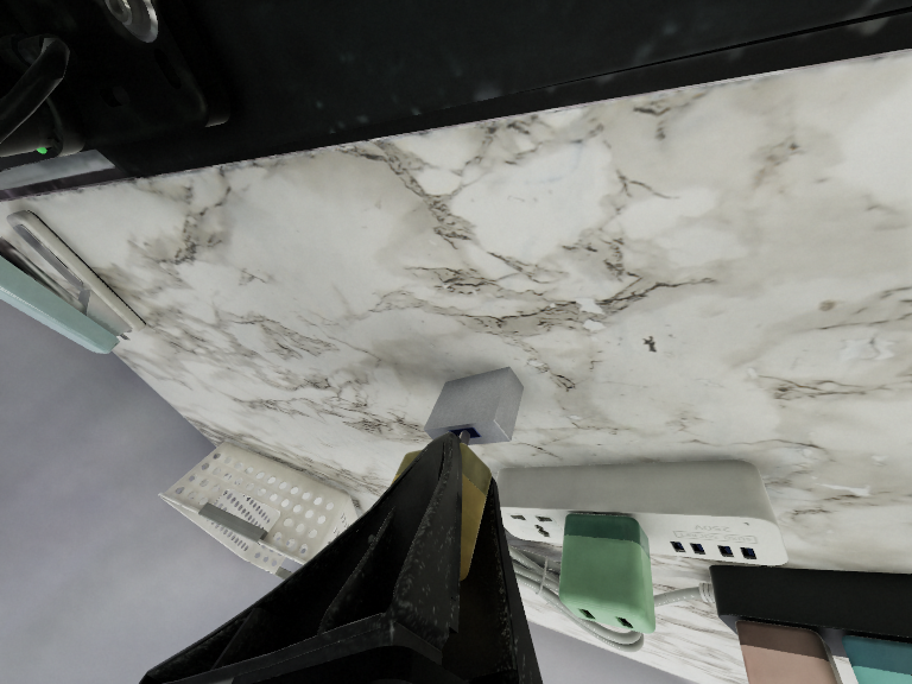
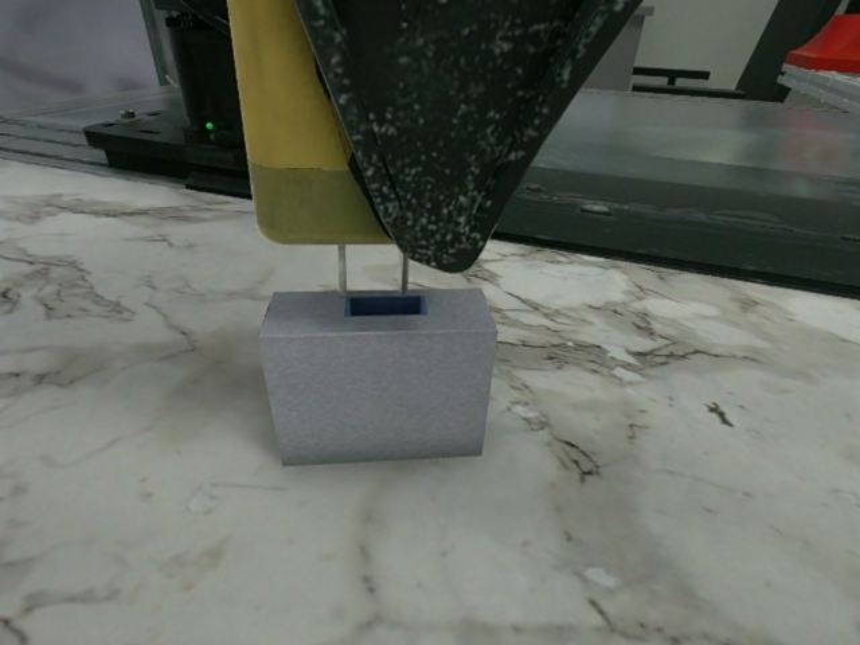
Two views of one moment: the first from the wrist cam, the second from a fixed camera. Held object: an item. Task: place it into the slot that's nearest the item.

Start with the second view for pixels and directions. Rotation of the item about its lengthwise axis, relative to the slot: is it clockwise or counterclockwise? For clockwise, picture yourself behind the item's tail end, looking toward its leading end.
counterclockwise

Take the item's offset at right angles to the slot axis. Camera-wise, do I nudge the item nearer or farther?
nearer

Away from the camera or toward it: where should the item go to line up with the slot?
Toward it

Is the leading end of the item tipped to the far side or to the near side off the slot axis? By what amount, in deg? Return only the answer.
near side, 1°

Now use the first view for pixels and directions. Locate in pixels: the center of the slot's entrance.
x=464, y=433

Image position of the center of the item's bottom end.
x=457, y=433

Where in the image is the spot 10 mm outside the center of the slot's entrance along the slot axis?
x=458, y=450

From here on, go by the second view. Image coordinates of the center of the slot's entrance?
x=385, y=305

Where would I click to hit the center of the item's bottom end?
x=373, y=294

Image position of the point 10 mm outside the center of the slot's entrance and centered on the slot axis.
x=384, y=263

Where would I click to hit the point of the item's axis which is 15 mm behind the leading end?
x=373, y=228

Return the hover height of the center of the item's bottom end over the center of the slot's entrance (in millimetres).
2 mm

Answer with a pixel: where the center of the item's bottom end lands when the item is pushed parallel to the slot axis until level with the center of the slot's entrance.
x=373, y=300

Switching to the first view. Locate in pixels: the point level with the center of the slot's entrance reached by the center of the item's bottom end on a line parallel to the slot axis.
x=458, y=431

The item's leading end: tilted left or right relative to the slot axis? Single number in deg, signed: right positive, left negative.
-1
